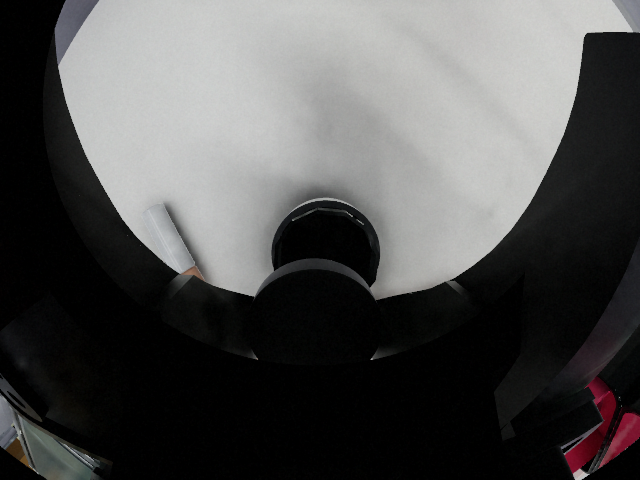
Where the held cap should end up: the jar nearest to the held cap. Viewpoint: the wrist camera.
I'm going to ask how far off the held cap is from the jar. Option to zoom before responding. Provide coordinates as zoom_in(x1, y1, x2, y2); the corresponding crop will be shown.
zoom_in(220, 180, 470, 430)
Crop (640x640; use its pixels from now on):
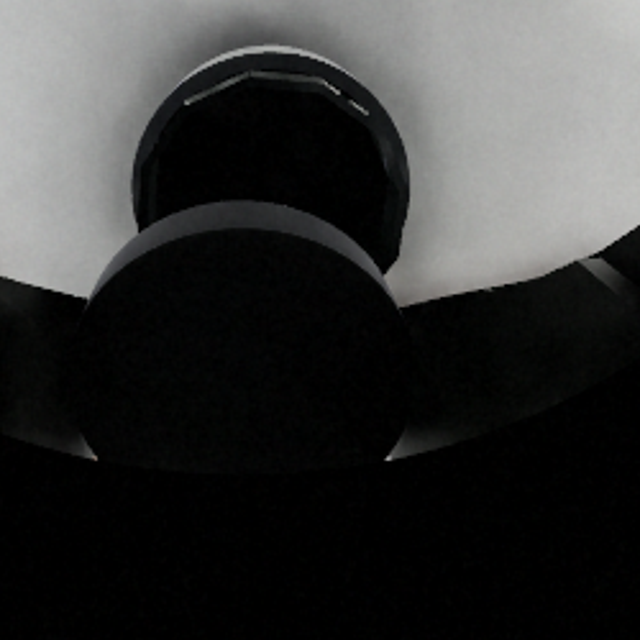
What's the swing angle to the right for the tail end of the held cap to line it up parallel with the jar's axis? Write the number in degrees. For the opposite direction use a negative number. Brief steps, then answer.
Leading end at (241, 351)
10 mm back along its center line: (242, 385)
If it were straight, that would be at (240, 384)
The difference has a component of 1.9 px to the right
At about 7.34 px/mm, that's 1.9 / 7.34 = 0.3 mm
Its tail end leans asin(0.3 / 10) = 2° that way, so its leading end points to the left
=> -2
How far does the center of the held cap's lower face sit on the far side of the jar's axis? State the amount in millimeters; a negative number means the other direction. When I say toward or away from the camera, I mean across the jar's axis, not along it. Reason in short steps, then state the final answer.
Leading end at (241, 351), jar at (272, 214)
Gap along the axis ≈ 7.6 mm
Pushed straight on, it lands at (242, 328)
Its miss has a component of 114.7 px further from the camera
Scale that way ≈ 6.01 px/mm
Offset = 114.7 / 6.01 = 19.1 mm
=> 19.1
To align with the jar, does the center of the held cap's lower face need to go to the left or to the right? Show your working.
Leading end at (241, 351), jar at (272, 214)
Gap along the axis ≈ 7.6 mm
Pushed straight on, it lands at (242, 328)
Its miss has a component of 30.0 px to the left
Scale that way ≈ 6.5 px/mm
Offset = 30.0 / 6.5 = 4.6 mm
=> right
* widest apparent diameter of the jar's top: 270 px
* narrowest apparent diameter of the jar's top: 255 px
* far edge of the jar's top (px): (271, 337)
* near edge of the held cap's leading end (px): (240, 199)
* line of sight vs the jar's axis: 17°
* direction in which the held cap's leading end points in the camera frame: [-0.02, -0.23, 0.97]
